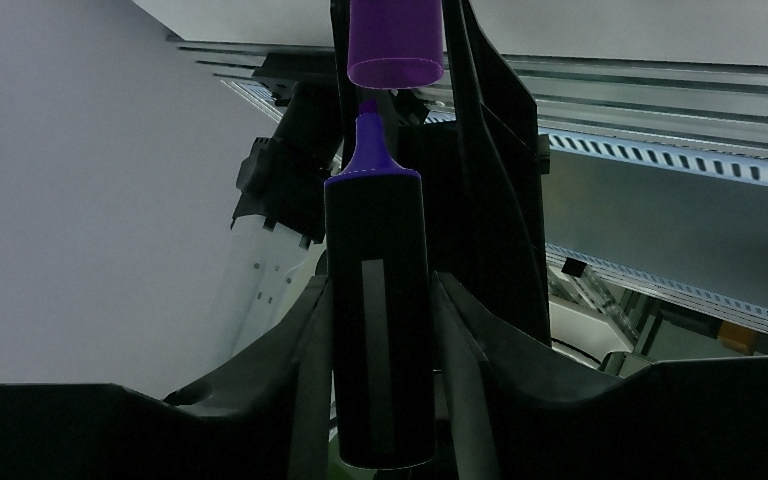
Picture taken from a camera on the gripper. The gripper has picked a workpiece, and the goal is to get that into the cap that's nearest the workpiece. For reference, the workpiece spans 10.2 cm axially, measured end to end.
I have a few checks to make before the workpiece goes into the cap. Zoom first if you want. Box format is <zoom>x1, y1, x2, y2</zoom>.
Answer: <zoom>250, 0, 500, 250</zoom>
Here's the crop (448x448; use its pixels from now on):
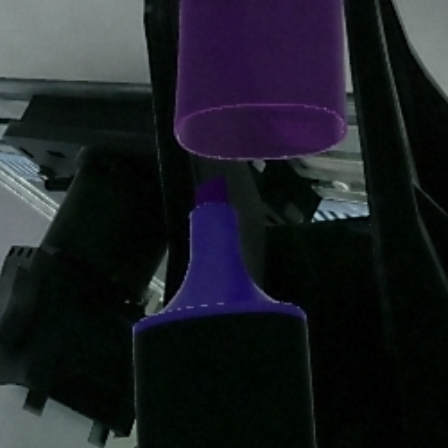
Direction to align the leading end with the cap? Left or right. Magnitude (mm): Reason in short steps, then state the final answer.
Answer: Leading end at (211, 177), cap at (260, 133)
Gap along the axis ≈ 2.2 mm
Pushed straight in, it lands at (211, 165)
Its miss has a component of 48.3 px left
Scale that way ≈ 6.22 px/mm
Offset = 48.3 / 6.22 = 7.8 mm
So: right, 7.8 mm
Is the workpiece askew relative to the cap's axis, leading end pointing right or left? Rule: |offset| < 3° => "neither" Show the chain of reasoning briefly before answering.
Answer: Leading end at (211, 177)
30 mm back along its center line: (221, 348)
If it were straight, that would be at (208, 349)
The difference has a component of 13.3 px right
At about 6.36 px/mm, that's 13.3 / 6.36 = 2.1 mm
Its tail end leans asin(2.1 / 30) = 4° that way, so its leading end points left
So: left
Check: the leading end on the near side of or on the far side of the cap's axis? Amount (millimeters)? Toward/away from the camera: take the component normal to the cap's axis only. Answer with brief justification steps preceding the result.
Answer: Leading end at (211, 177), cap at (260, 133)
Gap along the axis ≈ 2.2 mm
Pushed straight in, it lands at (211, 165)
Its miss has a component of 33.4 px to the far side
Scale that way ≈ 3.28 px/mm
Offset = 33.4 / 3.28 = 10.2 mm
So: far side, 10.2 mm
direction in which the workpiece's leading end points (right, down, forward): [-0.06, -0.96, 0.27]
